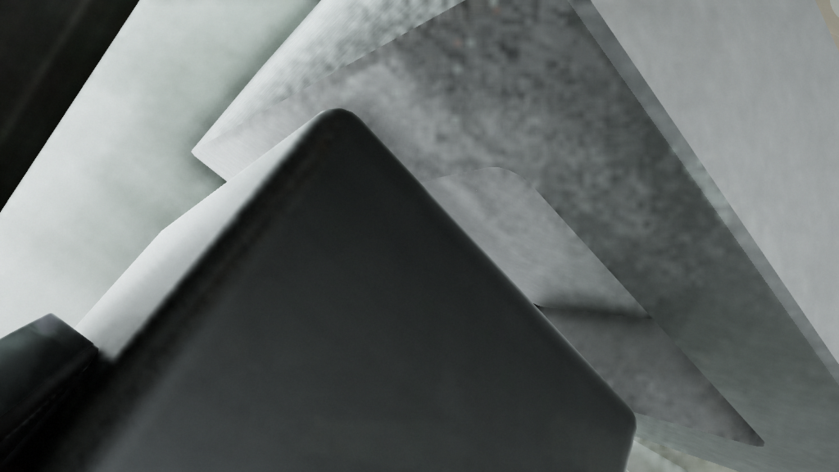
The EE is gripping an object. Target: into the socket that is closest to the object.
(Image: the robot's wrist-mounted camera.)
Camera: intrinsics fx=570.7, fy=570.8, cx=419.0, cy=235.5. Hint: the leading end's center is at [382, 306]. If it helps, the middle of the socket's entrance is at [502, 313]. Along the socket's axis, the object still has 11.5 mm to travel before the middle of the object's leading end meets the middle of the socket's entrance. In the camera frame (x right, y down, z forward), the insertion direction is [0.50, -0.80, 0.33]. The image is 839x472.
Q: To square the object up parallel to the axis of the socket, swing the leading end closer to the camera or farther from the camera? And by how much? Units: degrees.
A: closer, 12°

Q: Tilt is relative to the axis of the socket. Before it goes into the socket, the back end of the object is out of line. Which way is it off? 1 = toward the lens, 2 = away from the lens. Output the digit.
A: 1

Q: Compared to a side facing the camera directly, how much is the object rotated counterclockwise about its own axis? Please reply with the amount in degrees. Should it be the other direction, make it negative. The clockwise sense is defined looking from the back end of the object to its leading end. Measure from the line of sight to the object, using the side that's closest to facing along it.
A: -30

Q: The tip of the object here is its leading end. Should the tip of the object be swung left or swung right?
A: It should be swung right.

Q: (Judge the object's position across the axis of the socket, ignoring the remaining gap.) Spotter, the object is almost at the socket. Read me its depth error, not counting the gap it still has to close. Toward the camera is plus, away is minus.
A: +2.4 mm

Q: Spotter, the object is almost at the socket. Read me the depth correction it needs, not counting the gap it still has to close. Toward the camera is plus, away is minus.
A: -2.4 mm
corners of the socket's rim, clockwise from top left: [284, 199], [514, 166], [779, 458], [497, 373]
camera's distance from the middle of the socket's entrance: 11.5 cm
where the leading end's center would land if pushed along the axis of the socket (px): [413, 257]
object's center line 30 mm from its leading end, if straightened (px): [292, 452]
